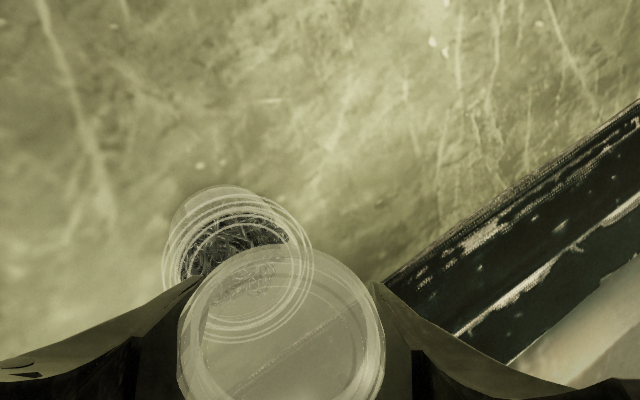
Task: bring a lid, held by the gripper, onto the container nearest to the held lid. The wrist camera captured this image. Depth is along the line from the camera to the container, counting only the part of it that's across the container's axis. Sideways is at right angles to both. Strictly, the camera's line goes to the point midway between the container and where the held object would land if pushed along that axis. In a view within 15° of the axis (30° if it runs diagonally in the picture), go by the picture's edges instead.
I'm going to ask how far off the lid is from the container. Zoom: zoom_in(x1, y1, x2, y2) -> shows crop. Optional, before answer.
zoom_in(100, 90, 410, 400)
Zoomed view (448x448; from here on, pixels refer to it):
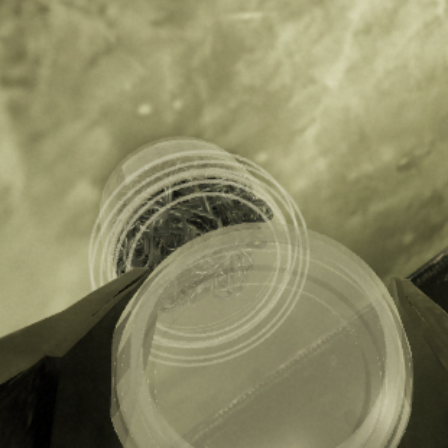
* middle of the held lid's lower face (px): [264, 357]
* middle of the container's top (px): [207, 267]
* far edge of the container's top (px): [243, 336]
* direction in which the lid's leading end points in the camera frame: [-0.01, -0.16, 0.99]
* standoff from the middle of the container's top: 43 mm
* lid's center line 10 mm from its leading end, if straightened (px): [279, 384]
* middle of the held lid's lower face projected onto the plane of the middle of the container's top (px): [221, 276]
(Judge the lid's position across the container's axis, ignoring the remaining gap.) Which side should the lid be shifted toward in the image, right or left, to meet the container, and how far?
Left, 2 mm
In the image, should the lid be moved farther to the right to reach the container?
No
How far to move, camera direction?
5 mm toward the camera.
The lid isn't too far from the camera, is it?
Yes, it is.
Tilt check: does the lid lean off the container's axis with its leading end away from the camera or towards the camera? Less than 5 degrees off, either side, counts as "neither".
away
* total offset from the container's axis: 5 mm
